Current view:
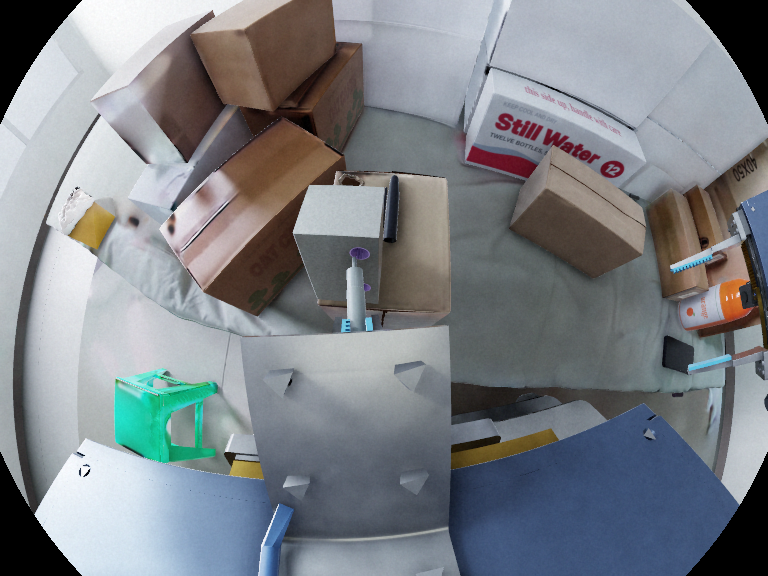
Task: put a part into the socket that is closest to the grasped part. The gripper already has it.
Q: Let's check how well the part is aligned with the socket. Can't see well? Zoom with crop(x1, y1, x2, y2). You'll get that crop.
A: crop(300, 220, 400, 320)
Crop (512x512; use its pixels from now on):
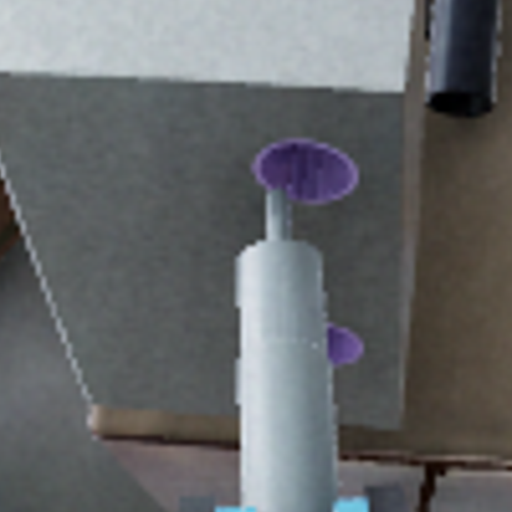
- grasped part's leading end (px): (277, 189)
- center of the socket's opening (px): (305, 172)
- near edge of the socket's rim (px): (310, 144)
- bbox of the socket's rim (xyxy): [259, 144, 352, 199]
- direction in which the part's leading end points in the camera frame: [-0.09, -0.88, 0.47]
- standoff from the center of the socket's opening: 3.4 mm
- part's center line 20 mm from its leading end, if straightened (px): (253, 345)
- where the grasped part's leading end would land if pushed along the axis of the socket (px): (280, 165)

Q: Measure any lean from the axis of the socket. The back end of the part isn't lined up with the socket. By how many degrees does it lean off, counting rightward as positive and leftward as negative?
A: +9°

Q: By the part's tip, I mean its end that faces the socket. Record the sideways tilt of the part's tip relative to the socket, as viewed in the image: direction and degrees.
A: Left, 9°

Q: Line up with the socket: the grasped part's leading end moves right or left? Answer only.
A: right

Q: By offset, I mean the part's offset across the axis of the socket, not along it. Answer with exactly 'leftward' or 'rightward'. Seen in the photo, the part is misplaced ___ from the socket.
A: leftward
